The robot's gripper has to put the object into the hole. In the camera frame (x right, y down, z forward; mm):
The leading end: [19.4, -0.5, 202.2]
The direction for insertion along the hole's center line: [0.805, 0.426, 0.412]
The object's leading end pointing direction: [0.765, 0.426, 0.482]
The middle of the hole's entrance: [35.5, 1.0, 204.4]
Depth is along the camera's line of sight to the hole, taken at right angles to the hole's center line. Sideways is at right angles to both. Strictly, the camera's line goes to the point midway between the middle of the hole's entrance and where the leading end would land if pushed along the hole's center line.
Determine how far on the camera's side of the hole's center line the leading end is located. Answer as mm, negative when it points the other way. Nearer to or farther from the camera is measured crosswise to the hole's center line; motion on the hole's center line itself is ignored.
-4

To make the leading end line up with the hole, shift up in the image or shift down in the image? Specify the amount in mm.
6 mm up

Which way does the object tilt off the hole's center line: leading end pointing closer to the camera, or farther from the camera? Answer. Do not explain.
Farther

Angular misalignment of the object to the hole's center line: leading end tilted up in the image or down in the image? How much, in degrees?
1 degree down
